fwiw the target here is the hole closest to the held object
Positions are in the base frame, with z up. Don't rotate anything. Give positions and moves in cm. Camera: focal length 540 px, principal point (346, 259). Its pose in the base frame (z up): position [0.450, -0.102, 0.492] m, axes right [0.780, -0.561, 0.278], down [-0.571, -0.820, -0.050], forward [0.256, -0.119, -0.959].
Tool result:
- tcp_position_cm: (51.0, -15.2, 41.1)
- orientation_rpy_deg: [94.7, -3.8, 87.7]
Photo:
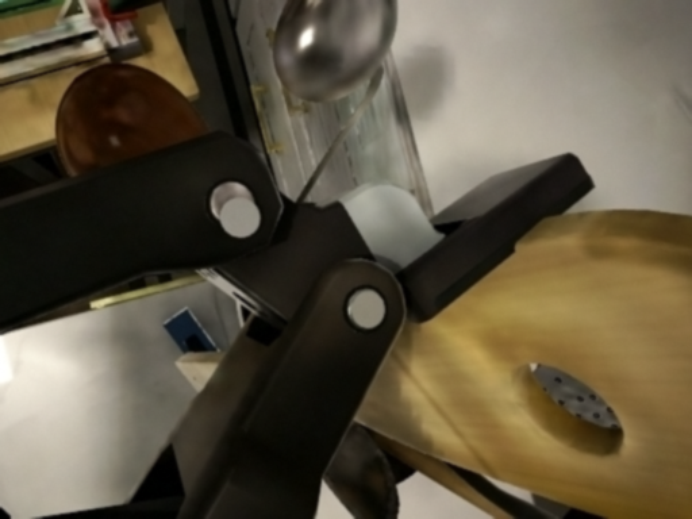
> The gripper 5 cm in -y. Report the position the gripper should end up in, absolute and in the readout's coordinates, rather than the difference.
(51.0, -20.2, 41.1)
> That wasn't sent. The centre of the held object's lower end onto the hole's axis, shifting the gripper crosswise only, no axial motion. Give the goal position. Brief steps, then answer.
Now at (51.0, -15.2, 41.1)
Move by (0.4, -0.4, 0.0)
x: 51.0 + 0.4 = 51.4
y: -15.2 - 0.4 = -15.6
z: 41.1 + 0.0 = 41.1
Final answer: (51.4, -15.6, 41.1)
